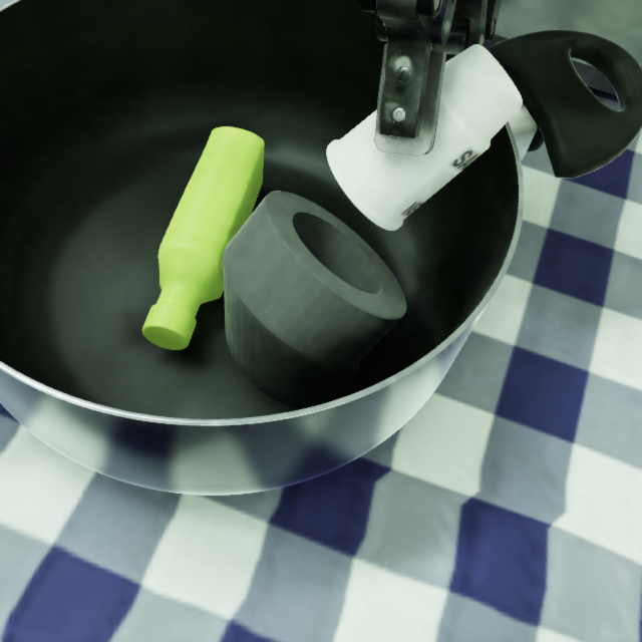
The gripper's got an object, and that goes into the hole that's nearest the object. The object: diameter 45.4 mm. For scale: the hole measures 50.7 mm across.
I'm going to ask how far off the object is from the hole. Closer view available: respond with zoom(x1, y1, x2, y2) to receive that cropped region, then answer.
zoom(200, 10, 570, 380)
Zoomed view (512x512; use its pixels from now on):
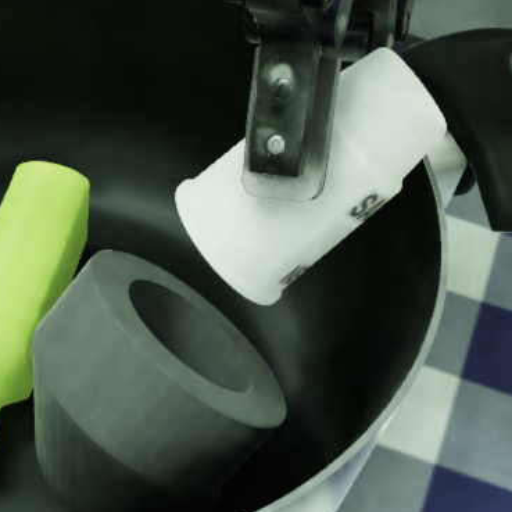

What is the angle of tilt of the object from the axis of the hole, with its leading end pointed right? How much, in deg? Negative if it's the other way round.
-10

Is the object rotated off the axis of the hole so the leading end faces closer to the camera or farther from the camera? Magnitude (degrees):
farther, 6°
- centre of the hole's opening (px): (192, 334)
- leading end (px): (227, 244)
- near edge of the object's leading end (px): (207, 263)
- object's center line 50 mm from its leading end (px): (359, 135)
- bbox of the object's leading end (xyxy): [174, 184, 276, 305]
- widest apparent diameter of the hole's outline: 161 px
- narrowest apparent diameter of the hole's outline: 52 px
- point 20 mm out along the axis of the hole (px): (233, 288)
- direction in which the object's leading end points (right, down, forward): [-0.71, 0.52, 0.47]
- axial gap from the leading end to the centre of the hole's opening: 29.1 mm
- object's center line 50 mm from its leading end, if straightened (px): (340, 111)
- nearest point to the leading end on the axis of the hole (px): (252, 266)
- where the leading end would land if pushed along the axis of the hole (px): (168, 314)
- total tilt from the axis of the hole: 11°
